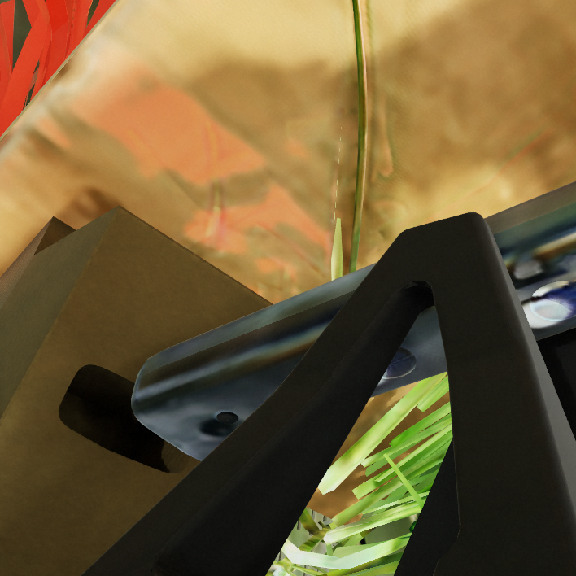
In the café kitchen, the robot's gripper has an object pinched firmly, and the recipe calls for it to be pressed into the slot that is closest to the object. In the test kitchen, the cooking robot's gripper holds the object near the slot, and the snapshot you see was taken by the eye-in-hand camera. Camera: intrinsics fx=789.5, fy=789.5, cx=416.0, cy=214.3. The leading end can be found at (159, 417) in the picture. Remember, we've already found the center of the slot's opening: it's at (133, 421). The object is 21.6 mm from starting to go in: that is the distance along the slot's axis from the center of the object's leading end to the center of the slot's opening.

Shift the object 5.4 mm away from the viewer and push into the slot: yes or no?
No. Tilt the object's back end 4.5° toward the bottom of the picture and 25.2° toward the viewer, pivoting on its leading end. Then make that move, and guide it straight in.
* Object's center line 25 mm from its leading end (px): (268, 385)
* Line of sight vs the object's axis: 53.5°
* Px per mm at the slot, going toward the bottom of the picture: 4.6
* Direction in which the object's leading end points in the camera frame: [-0.91, 0.31, 0.27]
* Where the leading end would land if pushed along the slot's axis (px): (109, 427)
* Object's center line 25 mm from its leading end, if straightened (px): (229, 404)
